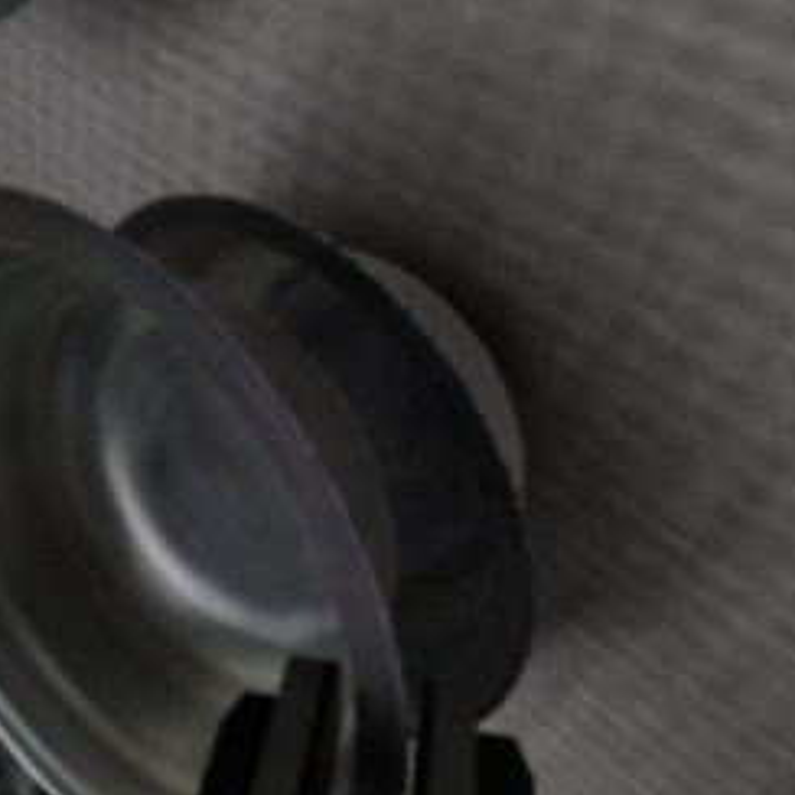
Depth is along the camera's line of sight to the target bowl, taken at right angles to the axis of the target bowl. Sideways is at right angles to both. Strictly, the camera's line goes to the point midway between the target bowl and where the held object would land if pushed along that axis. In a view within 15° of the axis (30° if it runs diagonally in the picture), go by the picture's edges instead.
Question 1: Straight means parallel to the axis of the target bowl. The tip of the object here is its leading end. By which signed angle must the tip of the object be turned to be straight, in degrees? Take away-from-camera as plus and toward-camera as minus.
-9°

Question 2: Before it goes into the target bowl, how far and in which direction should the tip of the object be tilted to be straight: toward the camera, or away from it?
9° toward the camera

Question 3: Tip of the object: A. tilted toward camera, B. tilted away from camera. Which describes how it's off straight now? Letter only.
B

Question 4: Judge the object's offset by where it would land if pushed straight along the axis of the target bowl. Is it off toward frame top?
Yes

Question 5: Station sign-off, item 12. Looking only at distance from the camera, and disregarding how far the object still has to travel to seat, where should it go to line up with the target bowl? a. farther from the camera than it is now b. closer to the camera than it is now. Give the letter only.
a
